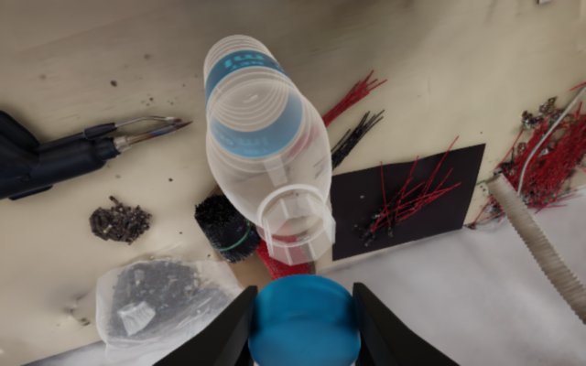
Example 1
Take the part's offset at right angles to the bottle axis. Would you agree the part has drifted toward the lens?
No
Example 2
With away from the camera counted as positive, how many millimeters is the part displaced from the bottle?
6.2 mm
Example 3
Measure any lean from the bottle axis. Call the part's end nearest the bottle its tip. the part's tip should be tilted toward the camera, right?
yes
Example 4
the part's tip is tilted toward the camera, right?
no
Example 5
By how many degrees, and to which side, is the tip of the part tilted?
13° to the right
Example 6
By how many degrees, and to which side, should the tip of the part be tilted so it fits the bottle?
13° to the left
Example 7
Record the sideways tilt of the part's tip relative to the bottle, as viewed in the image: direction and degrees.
Right, 13°
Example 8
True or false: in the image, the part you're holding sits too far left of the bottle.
True
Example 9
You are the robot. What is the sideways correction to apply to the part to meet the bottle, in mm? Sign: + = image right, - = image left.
+7.2 mm
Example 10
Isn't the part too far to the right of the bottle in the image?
No
